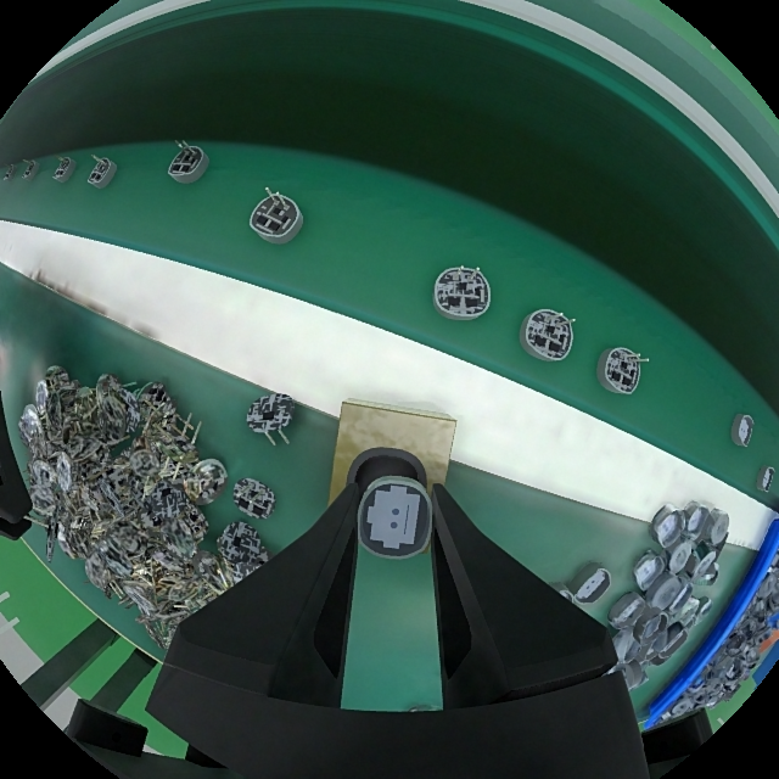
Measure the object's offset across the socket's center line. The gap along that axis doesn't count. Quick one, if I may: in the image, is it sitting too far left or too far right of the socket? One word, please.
right

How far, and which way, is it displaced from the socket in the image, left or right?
3.8 mm right

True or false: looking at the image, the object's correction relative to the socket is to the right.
False

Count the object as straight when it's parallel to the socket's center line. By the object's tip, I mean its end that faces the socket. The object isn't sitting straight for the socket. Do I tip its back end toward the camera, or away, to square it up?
Away

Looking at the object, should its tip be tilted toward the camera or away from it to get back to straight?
toward
